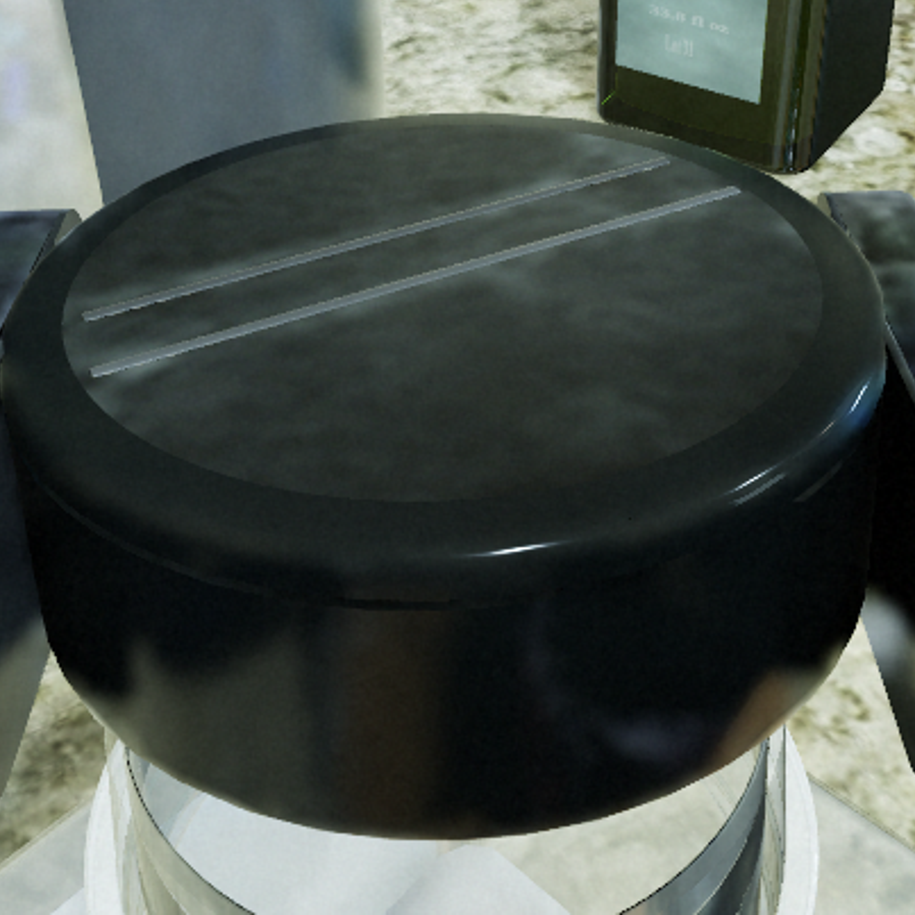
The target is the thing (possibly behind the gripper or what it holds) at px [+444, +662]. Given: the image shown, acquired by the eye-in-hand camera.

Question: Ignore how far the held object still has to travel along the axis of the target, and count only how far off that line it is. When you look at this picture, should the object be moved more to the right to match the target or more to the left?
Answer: left
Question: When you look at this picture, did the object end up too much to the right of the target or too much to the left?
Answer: right
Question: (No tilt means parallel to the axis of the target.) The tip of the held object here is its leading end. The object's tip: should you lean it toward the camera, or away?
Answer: away
